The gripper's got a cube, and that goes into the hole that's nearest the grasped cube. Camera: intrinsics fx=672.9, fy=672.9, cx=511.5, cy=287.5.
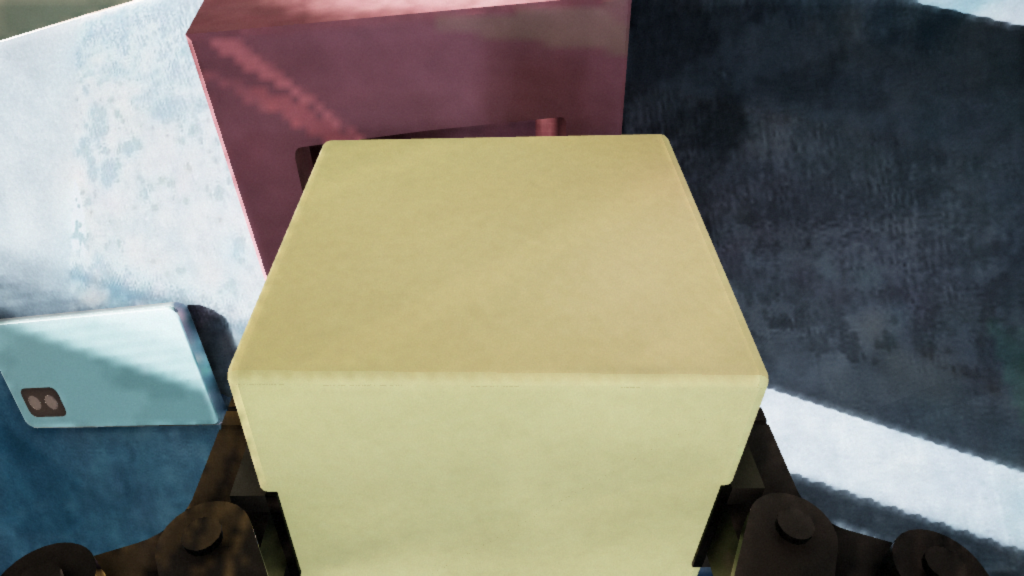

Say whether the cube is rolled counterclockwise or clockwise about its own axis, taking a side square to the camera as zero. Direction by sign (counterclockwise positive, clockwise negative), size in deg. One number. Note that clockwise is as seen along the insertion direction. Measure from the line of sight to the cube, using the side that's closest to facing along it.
-1
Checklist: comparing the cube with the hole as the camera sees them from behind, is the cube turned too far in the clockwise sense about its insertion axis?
Yes
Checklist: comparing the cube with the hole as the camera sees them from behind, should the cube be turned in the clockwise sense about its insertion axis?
No
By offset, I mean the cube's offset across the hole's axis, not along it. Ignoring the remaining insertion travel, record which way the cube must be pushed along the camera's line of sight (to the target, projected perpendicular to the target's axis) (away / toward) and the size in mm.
Away, 14.7 mm
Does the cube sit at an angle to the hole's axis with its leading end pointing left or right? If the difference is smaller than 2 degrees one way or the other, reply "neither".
Right
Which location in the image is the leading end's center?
(492, 273)
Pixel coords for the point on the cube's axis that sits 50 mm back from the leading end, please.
(497, 438)
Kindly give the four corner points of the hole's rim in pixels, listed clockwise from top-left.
(284, 147), (566, 114), (562, 321), (339, 358)
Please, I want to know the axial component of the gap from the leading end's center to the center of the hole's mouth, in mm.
37.7 mm
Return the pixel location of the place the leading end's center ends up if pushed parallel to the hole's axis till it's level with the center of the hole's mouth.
(467, 196)
